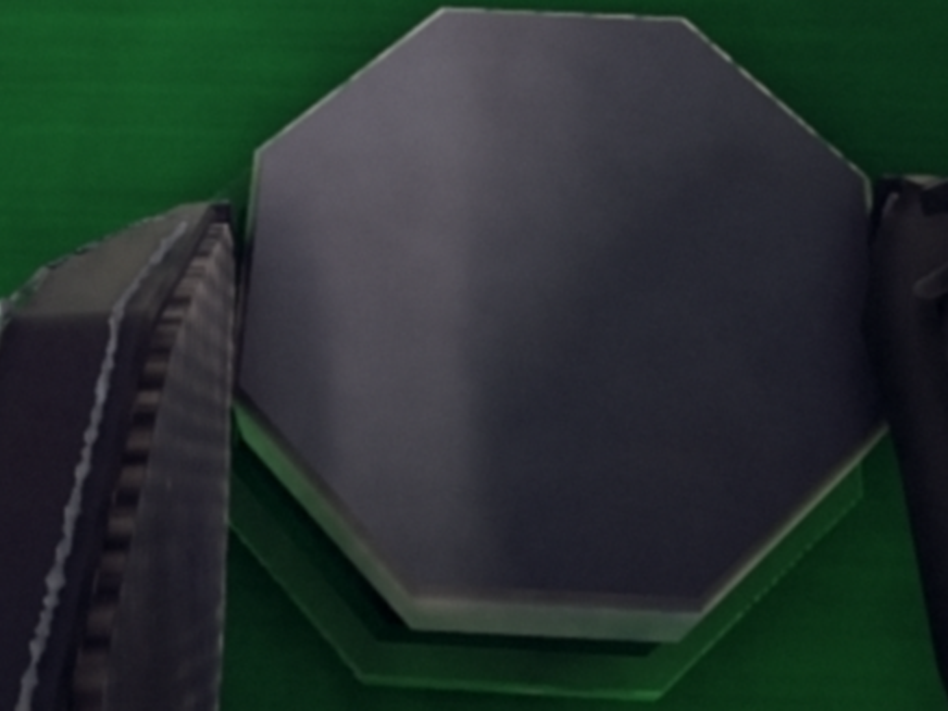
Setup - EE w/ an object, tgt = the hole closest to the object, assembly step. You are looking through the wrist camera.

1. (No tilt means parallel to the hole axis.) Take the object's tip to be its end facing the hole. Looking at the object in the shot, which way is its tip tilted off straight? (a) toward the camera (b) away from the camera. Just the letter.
a

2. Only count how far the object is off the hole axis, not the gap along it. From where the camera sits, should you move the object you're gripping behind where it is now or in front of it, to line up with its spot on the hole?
Behind

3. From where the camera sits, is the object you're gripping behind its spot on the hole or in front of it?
In front

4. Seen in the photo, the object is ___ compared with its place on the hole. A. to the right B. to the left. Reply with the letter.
A

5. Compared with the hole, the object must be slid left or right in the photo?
Left
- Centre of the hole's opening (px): (520, 341)
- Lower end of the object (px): (547, 339)
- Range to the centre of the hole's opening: 12.6 cm
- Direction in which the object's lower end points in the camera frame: [0.00, 0.44, 0.90]
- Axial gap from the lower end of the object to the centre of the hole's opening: 8.8 mm
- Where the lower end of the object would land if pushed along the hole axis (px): (539, 373)
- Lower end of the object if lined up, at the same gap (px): (527, 305)
